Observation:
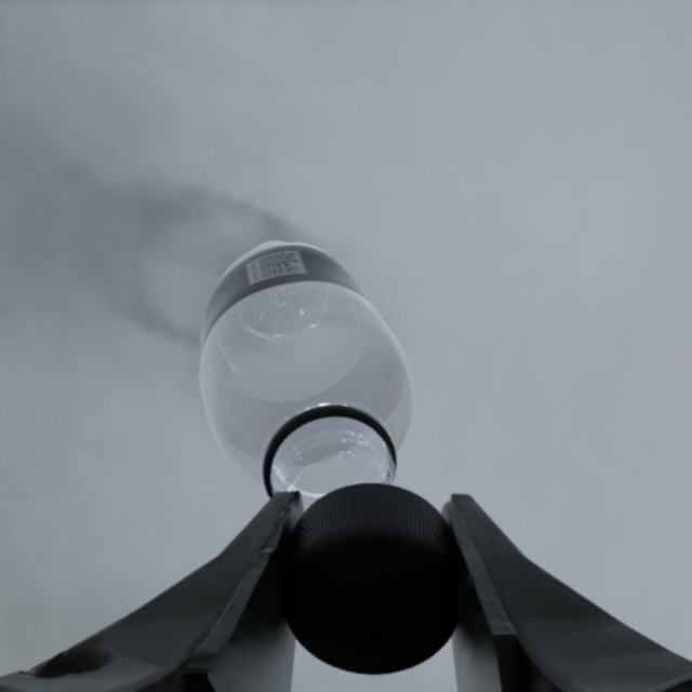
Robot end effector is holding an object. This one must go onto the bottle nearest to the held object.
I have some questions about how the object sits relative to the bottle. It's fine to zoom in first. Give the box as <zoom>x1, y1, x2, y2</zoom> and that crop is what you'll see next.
<zoom>220, 352, 560, 692</zoom>
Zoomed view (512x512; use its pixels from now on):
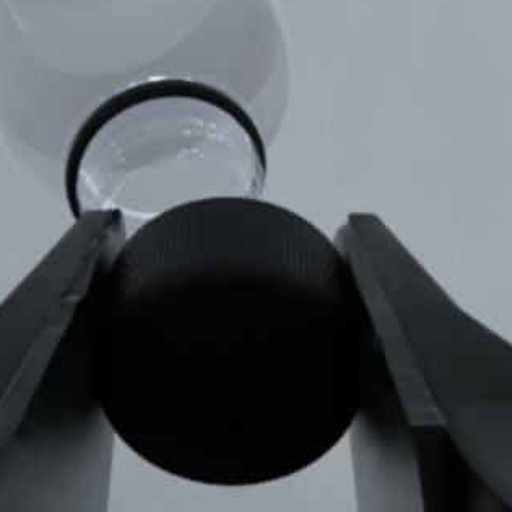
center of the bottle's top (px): (182, 227)
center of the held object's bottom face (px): (229, 305)
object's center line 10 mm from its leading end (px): (228, 360)
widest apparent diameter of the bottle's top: 177 px
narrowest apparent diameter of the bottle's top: 150 px
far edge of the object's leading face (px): (258, 404)
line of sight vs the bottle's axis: 34 degrees
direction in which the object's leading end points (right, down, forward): [0.04, -0.35, 0.94]
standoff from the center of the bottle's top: 0.024 m
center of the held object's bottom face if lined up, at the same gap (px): (214, 333)
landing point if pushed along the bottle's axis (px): (195, 202)
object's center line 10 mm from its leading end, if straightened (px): (247, 359)

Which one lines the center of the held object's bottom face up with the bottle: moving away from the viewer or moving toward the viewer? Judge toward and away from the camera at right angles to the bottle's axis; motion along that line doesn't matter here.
away

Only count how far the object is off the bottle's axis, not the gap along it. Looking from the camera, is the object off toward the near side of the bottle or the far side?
Near side

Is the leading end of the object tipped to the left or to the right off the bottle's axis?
right

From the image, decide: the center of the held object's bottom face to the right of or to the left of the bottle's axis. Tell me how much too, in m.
0.003 m right

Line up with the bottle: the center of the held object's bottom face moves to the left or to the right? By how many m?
0.003 m left

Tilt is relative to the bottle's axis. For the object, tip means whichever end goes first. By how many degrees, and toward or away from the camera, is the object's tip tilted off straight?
3 degrees, away from the camera.

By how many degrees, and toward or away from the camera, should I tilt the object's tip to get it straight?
3 degrees, toward the camera.
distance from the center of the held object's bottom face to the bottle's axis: 0.004 m
